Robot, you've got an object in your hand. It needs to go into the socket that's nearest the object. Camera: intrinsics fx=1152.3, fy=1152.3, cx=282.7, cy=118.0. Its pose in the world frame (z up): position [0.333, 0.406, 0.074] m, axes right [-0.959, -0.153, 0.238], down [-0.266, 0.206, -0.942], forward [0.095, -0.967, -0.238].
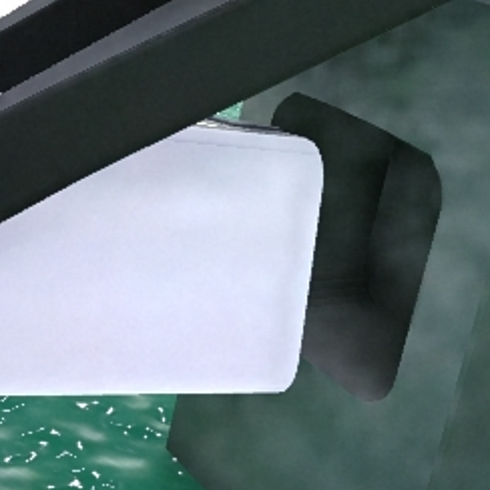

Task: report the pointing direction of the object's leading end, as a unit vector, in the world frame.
[-0.83, -0.56, 0.01]
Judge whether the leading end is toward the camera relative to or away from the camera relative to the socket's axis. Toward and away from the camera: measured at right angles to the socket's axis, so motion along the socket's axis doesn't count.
away
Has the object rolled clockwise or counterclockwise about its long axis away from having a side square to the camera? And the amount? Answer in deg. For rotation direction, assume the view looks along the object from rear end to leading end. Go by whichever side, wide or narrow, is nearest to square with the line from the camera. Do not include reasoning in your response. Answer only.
clockwise, 10°
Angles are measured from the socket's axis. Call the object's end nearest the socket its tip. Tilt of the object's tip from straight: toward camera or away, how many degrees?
Toward, 12°
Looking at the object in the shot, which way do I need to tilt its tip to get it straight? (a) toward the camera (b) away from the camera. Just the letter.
b
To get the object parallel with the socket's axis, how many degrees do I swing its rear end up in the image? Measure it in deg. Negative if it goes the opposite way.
-5
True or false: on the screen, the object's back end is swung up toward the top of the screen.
True
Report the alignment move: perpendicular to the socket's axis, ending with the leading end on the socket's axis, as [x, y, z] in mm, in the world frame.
[-4.3, 4.1, 3.2]
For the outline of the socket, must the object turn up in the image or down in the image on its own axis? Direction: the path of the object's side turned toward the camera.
down
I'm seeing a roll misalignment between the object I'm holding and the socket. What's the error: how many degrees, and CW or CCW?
11° CCW
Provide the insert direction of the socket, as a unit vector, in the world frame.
[-0.68, -0.73, 0.00]
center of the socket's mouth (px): [329, 239]
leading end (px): [253, 245]
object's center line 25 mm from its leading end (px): [64, 235]
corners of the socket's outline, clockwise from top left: [279, 80], [453, 162], [384, 419], [228, 302]
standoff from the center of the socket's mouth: 7 mm
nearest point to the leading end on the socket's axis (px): [287, 241]
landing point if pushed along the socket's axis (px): [294, 243]
